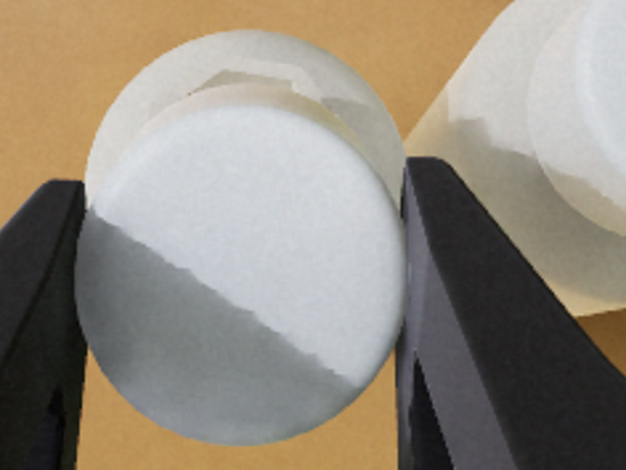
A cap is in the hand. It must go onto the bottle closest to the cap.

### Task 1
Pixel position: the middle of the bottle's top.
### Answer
(244, 159)

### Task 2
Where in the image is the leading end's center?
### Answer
(245, 226)

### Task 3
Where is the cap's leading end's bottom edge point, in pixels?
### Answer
(243, 373)

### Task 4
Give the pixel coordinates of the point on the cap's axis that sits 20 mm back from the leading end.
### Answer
(243, 270)

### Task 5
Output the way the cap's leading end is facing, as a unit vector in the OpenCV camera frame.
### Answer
[-0.05, 0.06, 1.00]

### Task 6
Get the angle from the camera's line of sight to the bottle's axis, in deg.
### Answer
6 deg

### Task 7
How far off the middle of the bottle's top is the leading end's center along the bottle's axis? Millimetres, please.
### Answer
Unclear when looking along the axis: about 1 to 16 mm. A side view would help.

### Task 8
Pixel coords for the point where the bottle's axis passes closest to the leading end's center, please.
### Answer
(244, 155)

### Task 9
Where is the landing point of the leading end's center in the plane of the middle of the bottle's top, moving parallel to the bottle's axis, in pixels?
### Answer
(246, 229)

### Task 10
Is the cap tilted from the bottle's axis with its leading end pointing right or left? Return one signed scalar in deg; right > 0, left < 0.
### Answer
0

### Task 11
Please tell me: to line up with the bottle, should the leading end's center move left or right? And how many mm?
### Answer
Left, 0.2 mm

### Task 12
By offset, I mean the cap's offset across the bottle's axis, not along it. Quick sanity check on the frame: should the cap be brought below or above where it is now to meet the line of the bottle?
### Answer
Above

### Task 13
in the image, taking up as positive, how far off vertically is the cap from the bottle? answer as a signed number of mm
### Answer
-6.2 mm

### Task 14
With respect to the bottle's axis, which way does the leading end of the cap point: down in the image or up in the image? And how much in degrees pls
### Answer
Up, 13 deg

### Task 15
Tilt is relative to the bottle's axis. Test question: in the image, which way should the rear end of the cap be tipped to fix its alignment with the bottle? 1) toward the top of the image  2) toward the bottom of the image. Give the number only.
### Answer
1
